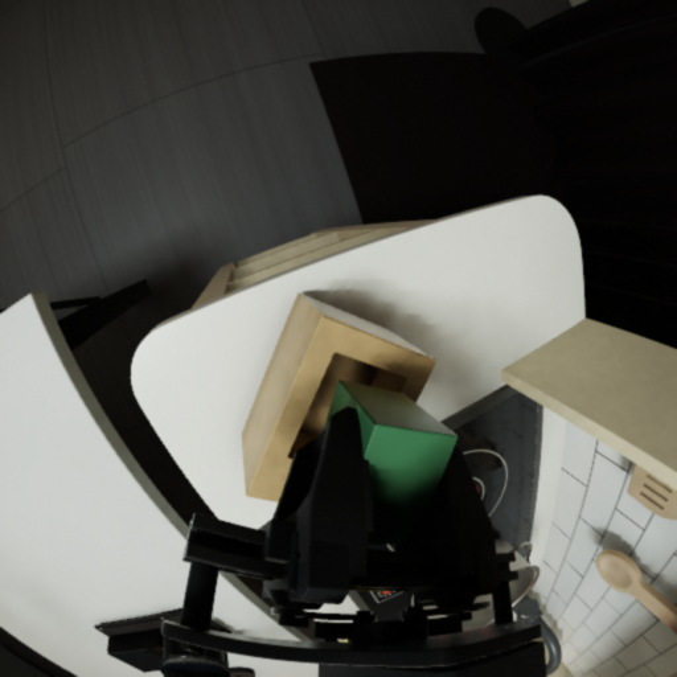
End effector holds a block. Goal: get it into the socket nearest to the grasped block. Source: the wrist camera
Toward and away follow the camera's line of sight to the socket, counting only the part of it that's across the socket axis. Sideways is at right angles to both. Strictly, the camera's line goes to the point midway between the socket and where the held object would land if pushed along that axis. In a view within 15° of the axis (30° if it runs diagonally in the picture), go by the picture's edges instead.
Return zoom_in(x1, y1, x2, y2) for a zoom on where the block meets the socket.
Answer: zoom_in(230, 300, 520, 590)
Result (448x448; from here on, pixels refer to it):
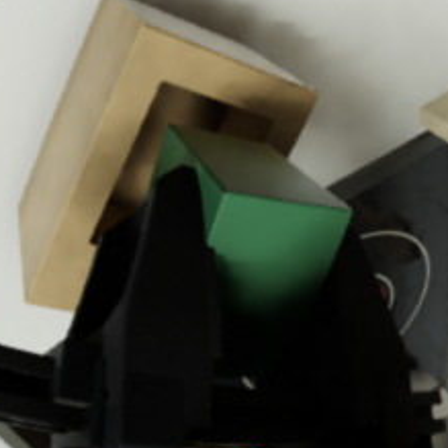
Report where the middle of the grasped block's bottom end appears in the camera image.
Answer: (195, 209)
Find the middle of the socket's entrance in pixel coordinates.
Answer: (182, 183)
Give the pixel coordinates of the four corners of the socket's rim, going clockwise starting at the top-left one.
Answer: (161, 79), (275, 120), (199, 266), (87, 243)
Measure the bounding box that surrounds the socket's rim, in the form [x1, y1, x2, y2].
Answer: [87, 79, 275, 266]
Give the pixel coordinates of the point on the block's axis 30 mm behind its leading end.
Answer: (241, 277)
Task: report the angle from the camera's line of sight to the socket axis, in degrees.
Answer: 35°
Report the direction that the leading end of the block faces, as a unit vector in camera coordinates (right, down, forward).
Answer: [-0.24, -0.17, 0.96]
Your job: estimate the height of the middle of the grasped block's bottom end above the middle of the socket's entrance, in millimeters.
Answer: 4.8 mm
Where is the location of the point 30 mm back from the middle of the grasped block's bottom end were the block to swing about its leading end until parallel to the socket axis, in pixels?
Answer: (246, 289)
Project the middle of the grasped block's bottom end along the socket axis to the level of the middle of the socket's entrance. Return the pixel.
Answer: (188, 198)
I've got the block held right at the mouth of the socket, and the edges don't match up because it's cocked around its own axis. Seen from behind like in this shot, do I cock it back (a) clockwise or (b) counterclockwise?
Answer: a
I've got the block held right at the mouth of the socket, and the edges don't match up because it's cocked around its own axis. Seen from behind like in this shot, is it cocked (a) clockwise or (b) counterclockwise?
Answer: b
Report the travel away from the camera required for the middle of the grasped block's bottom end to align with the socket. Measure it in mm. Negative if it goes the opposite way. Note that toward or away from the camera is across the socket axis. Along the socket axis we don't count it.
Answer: -4.8
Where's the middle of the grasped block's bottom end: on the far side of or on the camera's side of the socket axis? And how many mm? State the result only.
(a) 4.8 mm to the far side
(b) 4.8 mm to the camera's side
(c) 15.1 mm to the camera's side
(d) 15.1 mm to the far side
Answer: a
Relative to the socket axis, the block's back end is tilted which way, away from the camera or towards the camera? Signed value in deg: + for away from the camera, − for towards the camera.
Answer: -7
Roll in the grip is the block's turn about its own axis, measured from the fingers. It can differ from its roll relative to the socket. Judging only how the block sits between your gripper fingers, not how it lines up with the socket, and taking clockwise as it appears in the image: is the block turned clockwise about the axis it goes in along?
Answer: No
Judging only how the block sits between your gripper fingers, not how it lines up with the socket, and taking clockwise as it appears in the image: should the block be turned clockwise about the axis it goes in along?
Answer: Yes
